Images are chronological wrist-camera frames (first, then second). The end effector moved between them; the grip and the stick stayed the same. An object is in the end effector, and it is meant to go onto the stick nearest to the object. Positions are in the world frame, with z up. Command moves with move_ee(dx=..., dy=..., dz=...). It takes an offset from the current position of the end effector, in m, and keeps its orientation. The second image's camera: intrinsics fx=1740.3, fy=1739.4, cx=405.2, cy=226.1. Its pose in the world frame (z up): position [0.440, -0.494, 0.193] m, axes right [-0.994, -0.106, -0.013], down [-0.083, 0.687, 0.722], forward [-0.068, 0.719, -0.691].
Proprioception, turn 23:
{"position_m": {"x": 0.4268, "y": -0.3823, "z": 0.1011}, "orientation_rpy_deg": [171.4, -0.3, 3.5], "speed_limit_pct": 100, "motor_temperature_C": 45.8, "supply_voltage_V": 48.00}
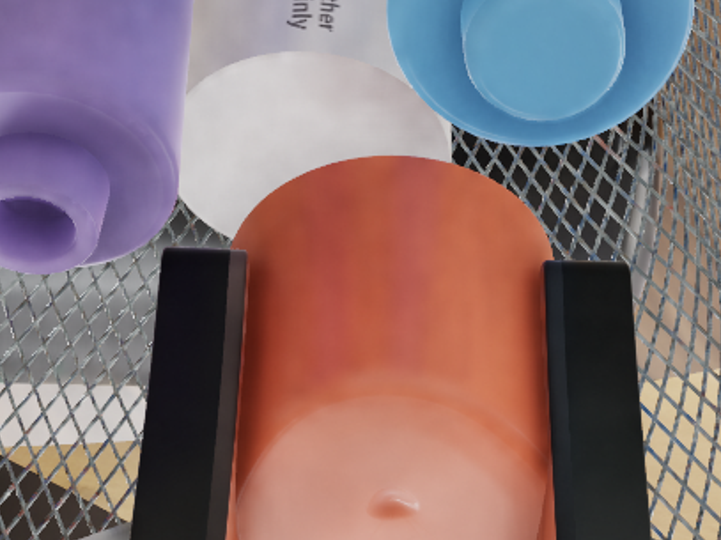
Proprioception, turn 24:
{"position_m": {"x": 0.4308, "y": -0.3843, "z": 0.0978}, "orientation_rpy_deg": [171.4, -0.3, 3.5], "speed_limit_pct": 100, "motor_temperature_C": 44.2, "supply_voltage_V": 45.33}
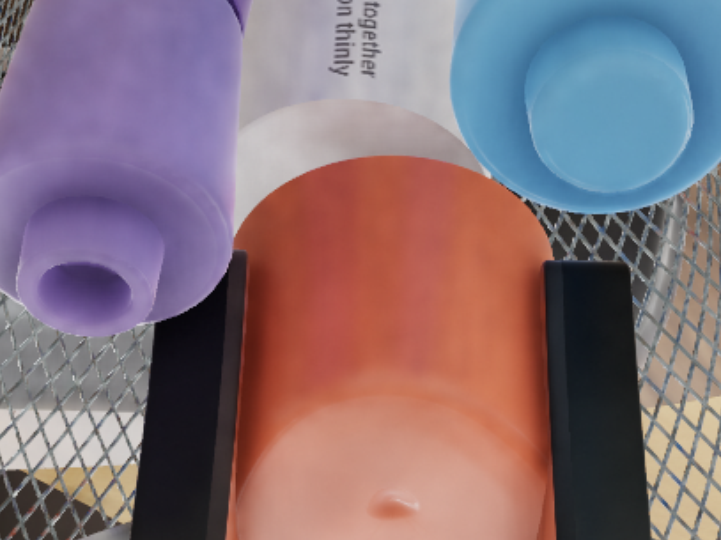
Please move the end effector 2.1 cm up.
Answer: move_ee(dx=0.0000, dy=0.0000, dz=0.0210)
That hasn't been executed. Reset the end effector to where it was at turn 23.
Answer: move_ee(dx=-0.0040, dy=0.0020, dz=0.0033)
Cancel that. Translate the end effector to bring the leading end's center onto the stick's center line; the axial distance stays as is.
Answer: move_ee(dx=0.0039, dy=0.0031, dz=0.0000)
